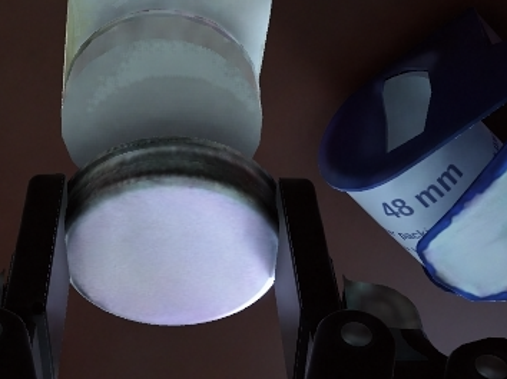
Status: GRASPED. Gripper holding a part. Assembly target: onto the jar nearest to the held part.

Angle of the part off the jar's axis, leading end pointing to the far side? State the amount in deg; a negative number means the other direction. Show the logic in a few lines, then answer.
If it were straight, the part would be seen about 39° from end-on
It's seen about 47° from end-on
Its tail end leans 47 - 39 = 8° to the far side, so its leading end points to the near side
Answer: -8
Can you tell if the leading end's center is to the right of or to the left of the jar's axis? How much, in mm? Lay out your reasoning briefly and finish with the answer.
Leading end at [171, 216], jar at [160, 126]
Gap along the axis ≈ 4.7 mm
Pushed straight on, it lands at [171, 202]
Its miss has a component of 12.4 px right
Scale that way ≈ 5.09 px/mm
Offset = 12.4 / 5.09 = 2.4 mm
Answer: right, 2.4 mm
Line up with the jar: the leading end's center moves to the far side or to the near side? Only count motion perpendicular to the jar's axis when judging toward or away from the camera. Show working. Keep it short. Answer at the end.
Leading end at [171, 216], jar at [160, 126]
Gap along the axis ≈ 4.7 mm
Pushed straight on, it lands at [171, 202]
Its miss has a component of 75.2 px to the far side
Scale that way ≈ 4.11 px/mm
Offset = 75.2 / 4.11 = 18.3 mm
Answer: near side
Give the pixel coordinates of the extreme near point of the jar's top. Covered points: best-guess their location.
[162, 37]
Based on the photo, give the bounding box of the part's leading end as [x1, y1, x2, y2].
[58, 135, 285, 287]
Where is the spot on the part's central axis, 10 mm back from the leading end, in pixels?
[171, 256]
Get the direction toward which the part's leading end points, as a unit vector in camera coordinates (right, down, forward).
[0.03, -0.64, 0.77]
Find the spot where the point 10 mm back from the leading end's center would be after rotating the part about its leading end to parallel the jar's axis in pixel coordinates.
[171, 250]
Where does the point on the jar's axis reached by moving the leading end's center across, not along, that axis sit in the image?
[160, 140]
